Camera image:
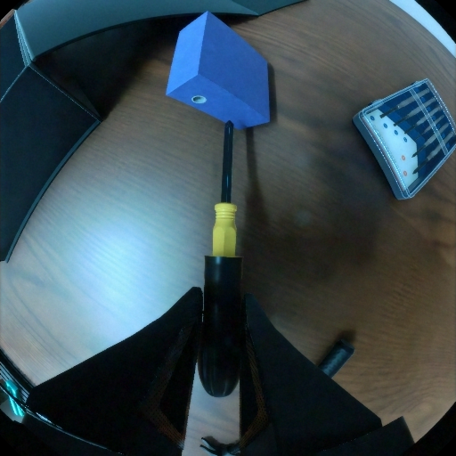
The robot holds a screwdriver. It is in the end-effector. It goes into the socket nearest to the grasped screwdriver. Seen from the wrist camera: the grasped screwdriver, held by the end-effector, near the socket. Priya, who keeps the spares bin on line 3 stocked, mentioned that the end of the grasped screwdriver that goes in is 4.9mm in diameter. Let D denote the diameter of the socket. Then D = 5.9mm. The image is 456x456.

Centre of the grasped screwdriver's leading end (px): [229, 120]
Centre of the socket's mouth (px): [198, 99]
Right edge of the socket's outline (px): [204, 99]
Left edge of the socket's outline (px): [192, 99]
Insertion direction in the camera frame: [0.04, -1.00, -0.03]
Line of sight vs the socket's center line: 58 degrees
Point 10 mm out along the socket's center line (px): [197, 116]
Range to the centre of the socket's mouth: 11.0 cm
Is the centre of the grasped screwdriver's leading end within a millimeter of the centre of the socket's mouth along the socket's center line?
No
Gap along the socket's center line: 4.9 mm
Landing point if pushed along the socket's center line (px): [229, 113]
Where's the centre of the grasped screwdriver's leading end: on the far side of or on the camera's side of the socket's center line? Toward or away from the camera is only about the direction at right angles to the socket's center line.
Far side
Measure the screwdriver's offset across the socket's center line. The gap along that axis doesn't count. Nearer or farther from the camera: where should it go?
nearer
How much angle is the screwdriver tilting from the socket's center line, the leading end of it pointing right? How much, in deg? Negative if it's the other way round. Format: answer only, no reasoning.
+1
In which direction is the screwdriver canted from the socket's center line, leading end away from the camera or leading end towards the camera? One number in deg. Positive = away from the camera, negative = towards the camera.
+8
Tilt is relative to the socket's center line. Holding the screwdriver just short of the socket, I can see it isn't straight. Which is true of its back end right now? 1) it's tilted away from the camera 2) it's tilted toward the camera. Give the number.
2
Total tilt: 8 degrees
